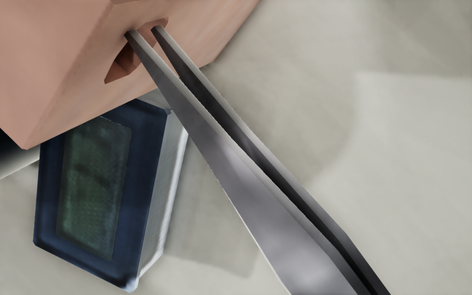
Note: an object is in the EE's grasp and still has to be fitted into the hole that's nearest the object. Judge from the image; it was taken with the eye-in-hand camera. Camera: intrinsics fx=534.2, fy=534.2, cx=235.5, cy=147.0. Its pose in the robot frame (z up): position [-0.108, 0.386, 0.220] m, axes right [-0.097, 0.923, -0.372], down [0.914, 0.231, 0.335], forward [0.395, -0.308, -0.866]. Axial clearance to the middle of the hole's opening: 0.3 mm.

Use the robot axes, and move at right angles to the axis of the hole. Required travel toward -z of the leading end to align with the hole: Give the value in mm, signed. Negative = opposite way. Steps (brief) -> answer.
Move toward the bottom of the picture ≈ 2.6 mm, along [0.74, -0.47, 0.48]
Move away from the viewer ≈ 5.0 mm, along [0.40, -0.26, -0.88]
z: 2.6 × 0.48 + 5.0 × -0.88 = -3.2 mm
Answer: 3.2

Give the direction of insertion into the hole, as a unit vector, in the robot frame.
[-0.54, -0.84, 0.00]

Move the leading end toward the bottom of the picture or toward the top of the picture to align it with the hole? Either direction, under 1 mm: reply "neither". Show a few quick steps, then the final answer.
Leading end at (143, 29), hole at (136, 50)
Gap along the axis ≈ 0.3 mm
Pushed straight in, it lands at (141, 27)
Its miss has a component of 19.8 px toward the top of the picture
Scale that way ≈ 7.57 px/mm
Offset = 19.8 / 7.57 = 2.6 mm
Answer: Down

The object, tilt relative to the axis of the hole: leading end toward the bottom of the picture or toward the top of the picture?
Up

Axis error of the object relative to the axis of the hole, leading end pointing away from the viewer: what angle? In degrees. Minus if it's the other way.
-1

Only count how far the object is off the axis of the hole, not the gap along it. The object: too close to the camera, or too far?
Too close

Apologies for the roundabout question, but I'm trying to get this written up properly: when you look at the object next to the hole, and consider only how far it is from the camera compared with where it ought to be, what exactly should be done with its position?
Move it farther from the camera

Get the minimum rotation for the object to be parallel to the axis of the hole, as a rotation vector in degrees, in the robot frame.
[-3, 2, 9]

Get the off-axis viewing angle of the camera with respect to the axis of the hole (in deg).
73 degrees

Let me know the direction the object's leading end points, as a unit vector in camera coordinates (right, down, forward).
[-0.59, -0.80, 0.02]

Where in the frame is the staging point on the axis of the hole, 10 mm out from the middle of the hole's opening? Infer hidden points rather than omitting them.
(189, 100)

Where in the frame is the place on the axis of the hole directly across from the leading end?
(138, 52)

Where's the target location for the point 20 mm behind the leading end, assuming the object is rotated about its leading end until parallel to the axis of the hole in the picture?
(257, 137)
